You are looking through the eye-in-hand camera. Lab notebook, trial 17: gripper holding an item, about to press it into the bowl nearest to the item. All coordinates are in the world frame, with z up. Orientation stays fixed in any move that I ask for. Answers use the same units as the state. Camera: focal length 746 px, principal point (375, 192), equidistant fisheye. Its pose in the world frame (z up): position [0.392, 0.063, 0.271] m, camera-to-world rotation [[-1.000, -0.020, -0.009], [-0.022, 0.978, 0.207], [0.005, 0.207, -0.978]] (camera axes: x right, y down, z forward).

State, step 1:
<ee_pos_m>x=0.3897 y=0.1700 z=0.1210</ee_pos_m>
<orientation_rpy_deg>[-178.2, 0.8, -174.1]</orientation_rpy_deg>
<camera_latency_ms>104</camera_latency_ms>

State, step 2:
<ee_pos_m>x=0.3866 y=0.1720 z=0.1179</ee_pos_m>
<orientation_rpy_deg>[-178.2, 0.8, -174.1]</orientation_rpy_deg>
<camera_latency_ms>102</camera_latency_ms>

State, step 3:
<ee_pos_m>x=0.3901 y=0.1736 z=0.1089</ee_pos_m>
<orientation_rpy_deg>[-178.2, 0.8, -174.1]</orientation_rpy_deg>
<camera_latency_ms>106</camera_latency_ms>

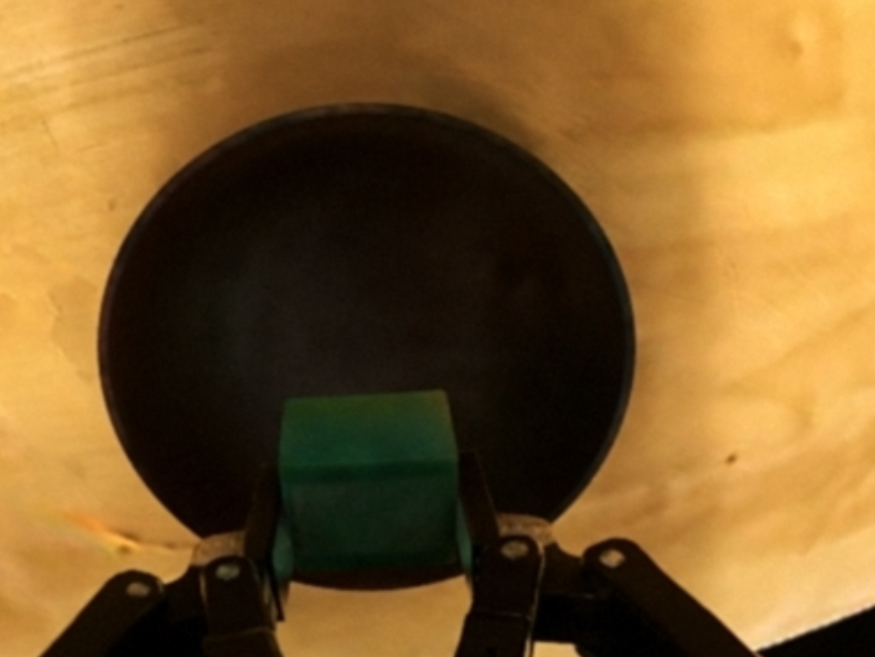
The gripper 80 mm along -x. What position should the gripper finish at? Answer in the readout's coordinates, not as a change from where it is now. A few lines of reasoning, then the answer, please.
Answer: Now at x=0.3901 y=0.1736 z=0.1089
Move by x=-0.0800 y=0.0000 z=0.0000
x: 0.3901 - 0.0800 = 0.3101
y: 0.1736 + 0.0000 = 0.1736
z: 0.1089 + 0.0000 = 0.1089
Answer: x=0.3101 y=0.1736 z=0.1089

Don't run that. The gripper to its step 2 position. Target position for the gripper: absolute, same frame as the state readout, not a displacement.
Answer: x=0.3866 y=0.1720 z=0.1179

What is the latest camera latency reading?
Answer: 106 ms
